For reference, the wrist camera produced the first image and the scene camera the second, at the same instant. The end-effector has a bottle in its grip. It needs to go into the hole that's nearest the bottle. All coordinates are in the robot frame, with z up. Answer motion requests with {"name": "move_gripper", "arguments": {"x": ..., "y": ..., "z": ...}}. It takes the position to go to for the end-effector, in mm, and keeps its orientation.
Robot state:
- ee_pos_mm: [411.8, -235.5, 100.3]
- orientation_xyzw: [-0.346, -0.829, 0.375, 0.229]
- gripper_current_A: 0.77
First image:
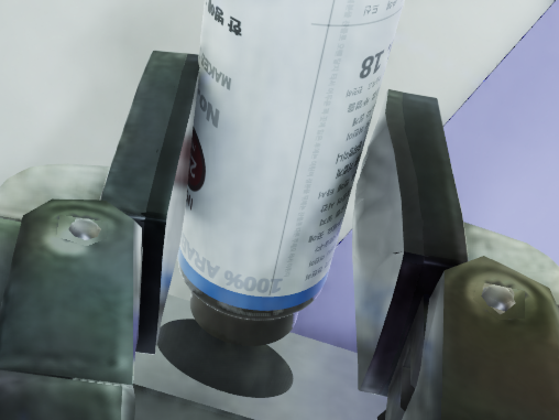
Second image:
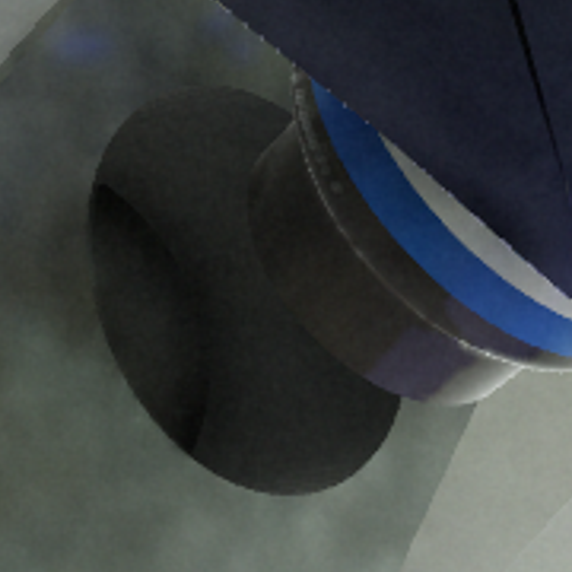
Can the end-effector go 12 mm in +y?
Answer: {"name": "move_gripper", "arguments": {"x": 411.8, "y": -223.5, "z": 100.3}}

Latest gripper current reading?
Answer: 0.77 A
